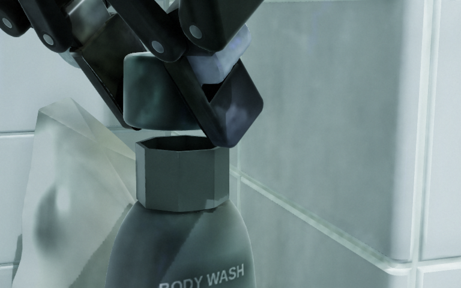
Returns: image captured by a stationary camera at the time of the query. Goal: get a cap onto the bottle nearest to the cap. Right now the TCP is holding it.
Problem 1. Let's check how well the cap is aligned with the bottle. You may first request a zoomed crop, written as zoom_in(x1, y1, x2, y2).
zoom_in(80, 50, 270, 240)
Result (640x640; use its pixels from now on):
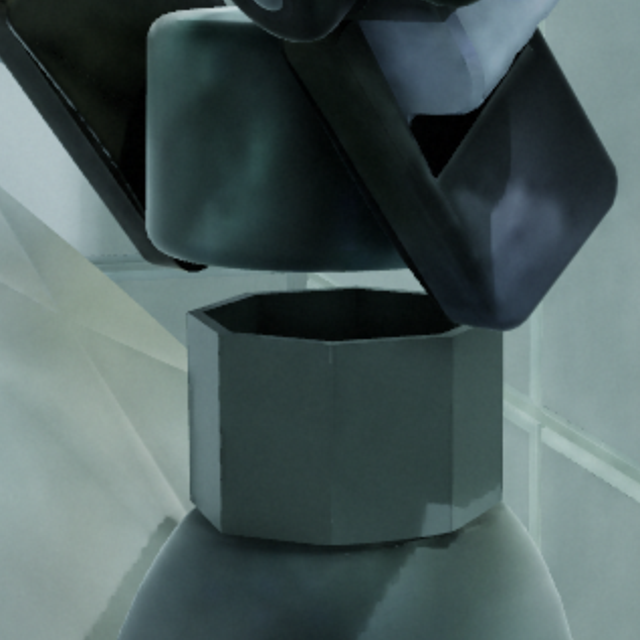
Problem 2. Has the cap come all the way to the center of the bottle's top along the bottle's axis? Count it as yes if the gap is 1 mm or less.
No
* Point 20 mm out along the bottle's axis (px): (342, 112)
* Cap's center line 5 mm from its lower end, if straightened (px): (332, 199)
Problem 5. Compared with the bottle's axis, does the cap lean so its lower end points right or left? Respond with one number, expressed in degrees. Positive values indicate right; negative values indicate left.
-1
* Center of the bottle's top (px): (343, 312)
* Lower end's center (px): (332, 249)
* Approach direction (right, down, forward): [-0.01, 0.98, 0.18]
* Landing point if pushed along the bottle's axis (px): (332, 314)
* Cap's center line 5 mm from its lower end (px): (332, 199)
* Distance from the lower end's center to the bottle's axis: 1.5 mm
